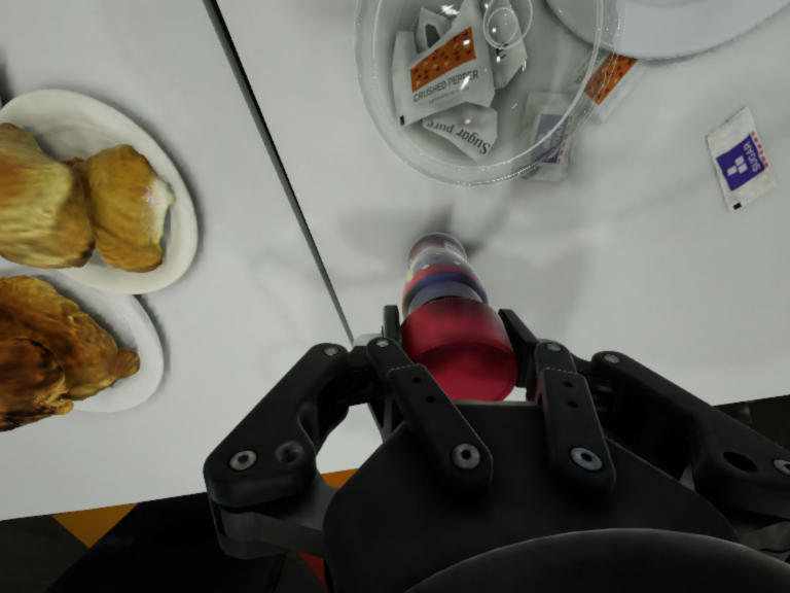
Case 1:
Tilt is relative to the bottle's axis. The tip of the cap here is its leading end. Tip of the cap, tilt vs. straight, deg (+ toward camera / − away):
10.9°

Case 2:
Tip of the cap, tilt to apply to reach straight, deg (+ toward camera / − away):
-10.9°
